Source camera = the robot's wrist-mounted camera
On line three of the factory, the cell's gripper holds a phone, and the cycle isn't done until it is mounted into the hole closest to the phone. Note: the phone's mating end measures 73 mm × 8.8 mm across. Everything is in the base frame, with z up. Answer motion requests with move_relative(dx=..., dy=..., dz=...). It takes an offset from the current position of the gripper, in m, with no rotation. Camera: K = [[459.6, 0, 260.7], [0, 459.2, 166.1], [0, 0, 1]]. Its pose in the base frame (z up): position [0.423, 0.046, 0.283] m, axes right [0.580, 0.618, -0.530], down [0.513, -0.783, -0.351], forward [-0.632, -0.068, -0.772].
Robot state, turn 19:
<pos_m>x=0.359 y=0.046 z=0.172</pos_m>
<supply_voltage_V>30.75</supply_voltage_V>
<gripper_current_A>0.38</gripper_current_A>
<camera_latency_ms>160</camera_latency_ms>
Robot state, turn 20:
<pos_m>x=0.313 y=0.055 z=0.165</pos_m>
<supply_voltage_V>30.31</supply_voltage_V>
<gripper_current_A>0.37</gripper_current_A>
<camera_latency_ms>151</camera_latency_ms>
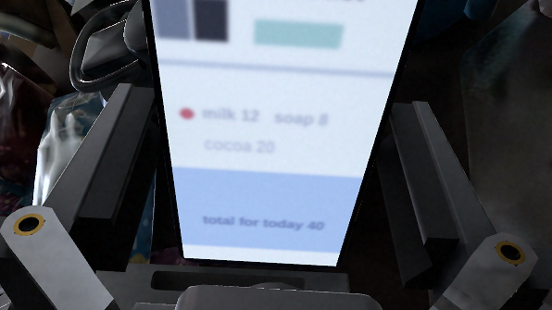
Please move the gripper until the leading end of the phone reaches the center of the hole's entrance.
move_relative(dx=-0.009, dy=-0.020, dz=-0.005)
